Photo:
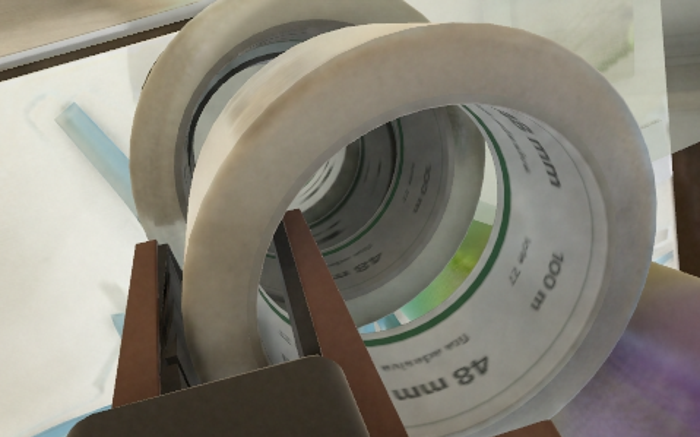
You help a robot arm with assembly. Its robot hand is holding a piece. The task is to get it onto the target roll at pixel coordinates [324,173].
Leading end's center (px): (376,218)
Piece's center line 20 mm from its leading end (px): (401,245)
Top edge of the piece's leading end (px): (387,23)
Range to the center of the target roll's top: 15.0 cm
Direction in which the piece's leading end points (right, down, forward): [-0.25, -0.37, 0.89]
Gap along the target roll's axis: 10.3 mm
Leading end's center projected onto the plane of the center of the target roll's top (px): (366,210)
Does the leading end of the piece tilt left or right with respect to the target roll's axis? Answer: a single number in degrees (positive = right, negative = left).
0.1
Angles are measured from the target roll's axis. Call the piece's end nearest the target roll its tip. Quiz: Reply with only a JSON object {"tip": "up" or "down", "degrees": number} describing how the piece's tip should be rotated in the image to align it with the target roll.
{"tip": "down", "degrees": 6.1}
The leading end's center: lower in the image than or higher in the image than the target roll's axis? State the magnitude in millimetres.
12.1 mm lower
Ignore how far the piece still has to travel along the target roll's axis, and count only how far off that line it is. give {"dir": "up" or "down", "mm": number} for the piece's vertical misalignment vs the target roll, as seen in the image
{"dir": "down", "mm": 12.1}
